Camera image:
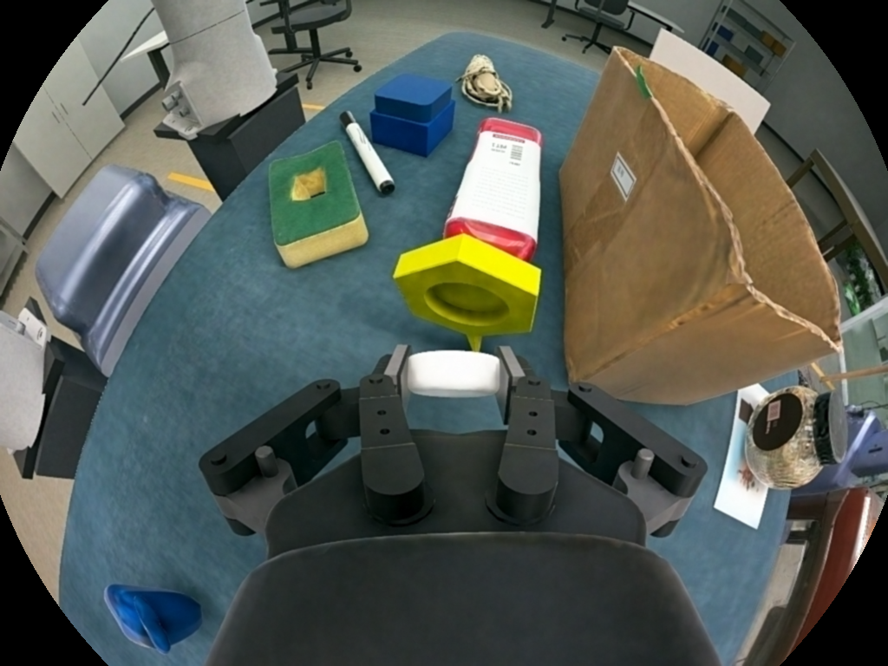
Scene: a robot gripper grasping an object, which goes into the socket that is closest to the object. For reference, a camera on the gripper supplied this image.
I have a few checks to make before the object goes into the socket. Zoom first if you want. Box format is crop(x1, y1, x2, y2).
crop(380, 240, 590, 450)
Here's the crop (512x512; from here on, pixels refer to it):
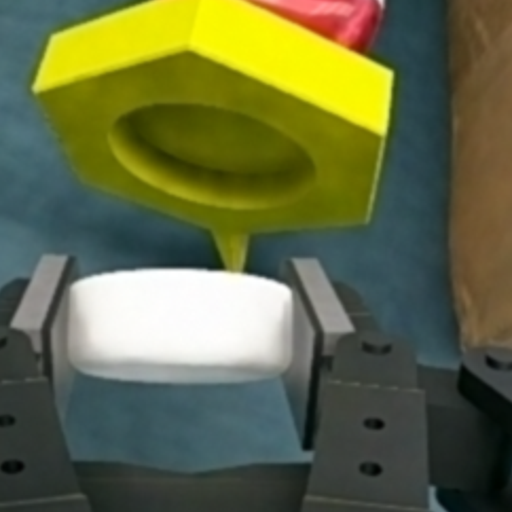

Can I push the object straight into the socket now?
No. Swing the object's rear end 11.9° to the left and 5.5° toward the viewer, pivoting on its leading end. Then slide it straight in.

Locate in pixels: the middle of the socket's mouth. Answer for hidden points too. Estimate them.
[211, 161]

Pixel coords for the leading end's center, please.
[181, 294]

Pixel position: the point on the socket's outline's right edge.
[314, 185]

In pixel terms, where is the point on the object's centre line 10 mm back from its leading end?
[179, 348]

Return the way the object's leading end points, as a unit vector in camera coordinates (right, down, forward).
[0.03, -0.96, 0.28]

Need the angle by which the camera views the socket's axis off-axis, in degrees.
63.0

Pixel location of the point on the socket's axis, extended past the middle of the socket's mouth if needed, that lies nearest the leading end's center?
[180, 294]
